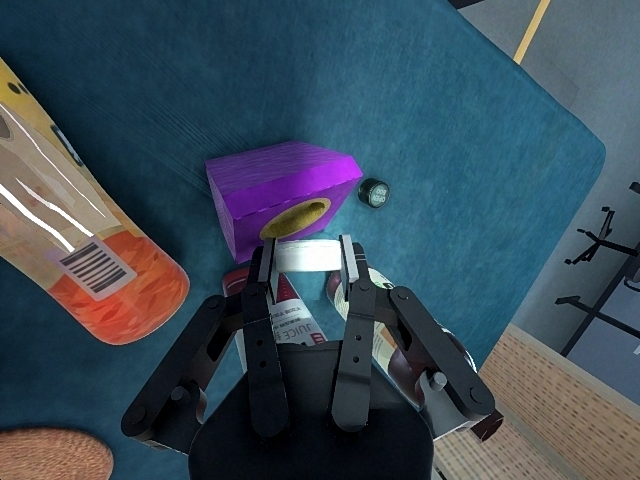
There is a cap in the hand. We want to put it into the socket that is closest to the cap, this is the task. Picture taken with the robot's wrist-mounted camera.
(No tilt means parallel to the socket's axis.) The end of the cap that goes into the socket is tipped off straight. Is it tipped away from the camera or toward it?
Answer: toward
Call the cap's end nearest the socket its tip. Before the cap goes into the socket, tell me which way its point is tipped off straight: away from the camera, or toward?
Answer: Toward
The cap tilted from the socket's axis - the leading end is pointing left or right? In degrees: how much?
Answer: 26° right
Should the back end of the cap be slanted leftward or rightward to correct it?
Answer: It should be slanted rightward.
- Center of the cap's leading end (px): (308, 243)
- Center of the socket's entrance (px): (296, 220)
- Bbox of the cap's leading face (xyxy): [275, 239, 340, 246]
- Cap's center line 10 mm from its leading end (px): (308, 259)
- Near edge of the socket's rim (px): (290, 210)
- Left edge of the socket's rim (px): (267, 236)
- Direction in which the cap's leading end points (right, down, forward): [-0.05, -0.99, 0.11]
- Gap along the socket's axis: 16.7 mm
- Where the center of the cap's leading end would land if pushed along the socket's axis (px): (296, 220)
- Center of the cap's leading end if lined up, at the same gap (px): (308, 243)
